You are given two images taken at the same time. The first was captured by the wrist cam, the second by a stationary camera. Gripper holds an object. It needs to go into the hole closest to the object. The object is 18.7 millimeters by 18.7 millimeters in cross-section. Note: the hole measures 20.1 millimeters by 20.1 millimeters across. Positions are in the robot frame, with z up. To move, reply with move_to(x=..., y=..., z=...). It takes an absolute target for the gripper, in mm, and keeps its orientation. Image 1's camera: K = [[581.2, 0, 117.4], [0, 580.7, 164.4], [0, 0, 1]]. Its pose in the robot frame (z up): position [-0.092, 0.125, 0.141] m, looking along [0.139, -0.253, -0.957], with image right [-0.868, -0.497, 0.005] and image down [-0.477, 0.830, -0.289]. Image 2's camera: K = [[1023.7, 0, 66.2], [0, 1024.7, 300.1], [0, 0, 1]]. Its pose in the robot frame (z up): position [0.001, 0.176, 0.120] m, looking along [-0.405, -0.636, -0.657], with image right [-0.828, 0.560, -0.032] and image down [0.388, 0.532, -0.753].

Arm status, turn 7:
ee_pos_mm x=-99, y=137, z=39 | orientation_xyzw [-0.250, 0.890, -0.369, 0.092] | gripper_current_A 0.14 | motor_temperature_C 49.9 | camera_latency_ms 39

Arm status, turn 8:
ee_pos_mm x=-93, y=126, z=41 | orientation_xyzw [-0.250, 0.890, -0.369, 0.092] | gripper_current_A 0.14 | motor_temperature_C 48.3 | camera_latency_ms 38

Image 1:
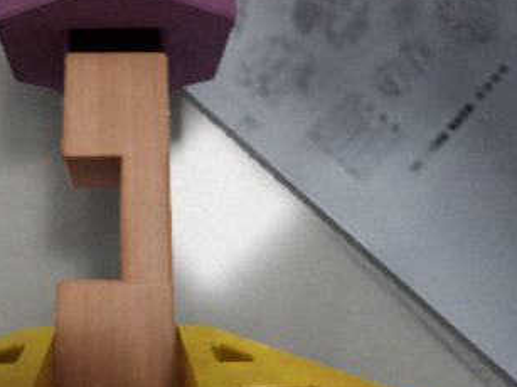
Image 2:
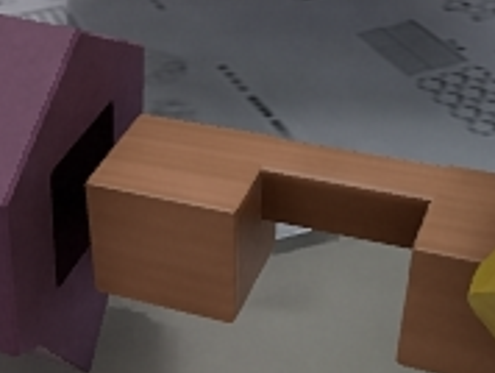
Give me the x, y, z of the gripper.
x=-93, y=126, z=41
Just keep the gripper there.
move_to(x=-93, y=126, z=41)
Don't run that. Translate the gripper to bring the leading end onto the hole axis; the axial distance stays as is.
move_to(x=-93, y=126, z=41)
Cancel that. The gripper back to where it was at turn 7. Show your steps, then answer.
Now at x=-93, y=126, z=41
Move by x=-6, y=11, z=-2
x: -93 - 6 = -99
y: 126 + 11 = 137
z: 41 - 2 = 39
Answer: move_to(x=-99, y=137, z=39)
